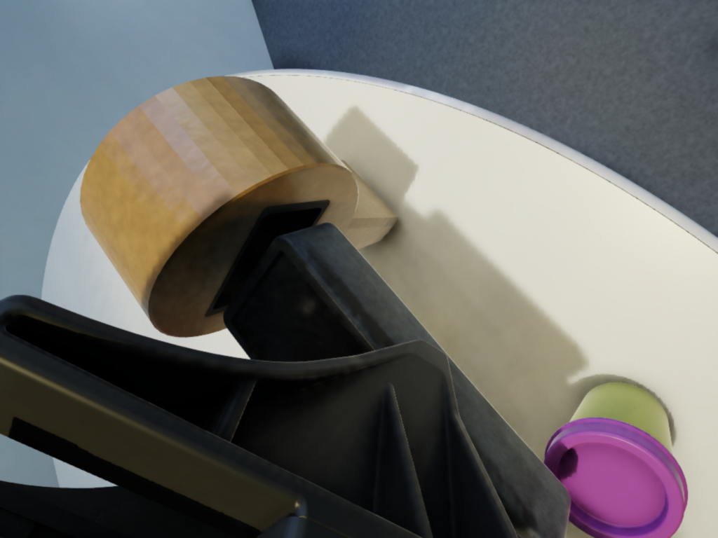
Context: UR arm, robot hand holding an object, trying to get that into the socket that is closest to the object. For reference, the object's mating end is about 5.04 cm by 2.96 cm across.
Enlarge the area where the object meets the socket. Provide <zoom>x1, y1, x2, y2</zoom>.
<zoom>130, 90, 430, 390</zoom>
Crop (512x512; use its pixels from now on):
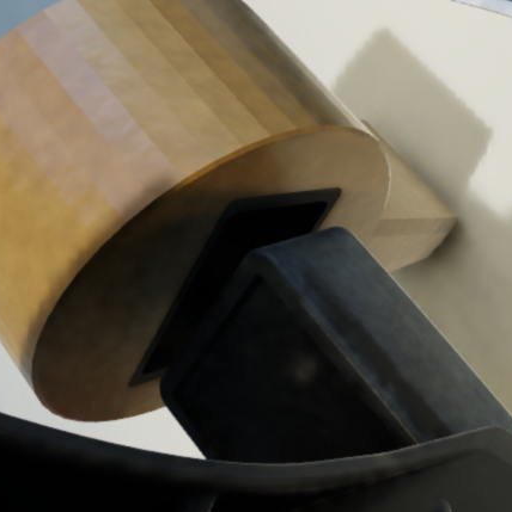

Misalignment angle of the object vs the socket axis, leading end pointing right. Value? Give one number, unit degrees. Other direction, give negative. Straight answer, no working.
-1

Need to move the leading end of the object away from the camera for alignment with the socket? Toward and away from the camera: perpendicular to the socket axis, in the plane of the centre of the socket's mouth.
Yes

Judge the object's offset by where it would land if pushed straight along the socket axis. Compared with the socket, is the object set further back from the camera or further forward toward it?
Further forward

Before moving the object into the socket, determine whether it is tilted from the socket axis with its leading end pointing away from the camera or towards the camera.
Towards

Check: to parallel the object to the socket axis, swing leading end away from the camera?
Yes
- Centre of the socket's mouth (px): (234, 288)
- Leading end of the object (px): (244, 302)
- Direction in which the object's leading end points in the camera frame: [-0.65, -0.74, 0.19]
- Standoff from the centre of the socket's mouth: 8 mm
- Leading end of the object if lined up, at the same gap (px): (254, 313)
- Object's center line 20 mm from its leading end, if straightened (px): (299, 369)
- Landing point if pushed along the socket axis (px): (224, 276)
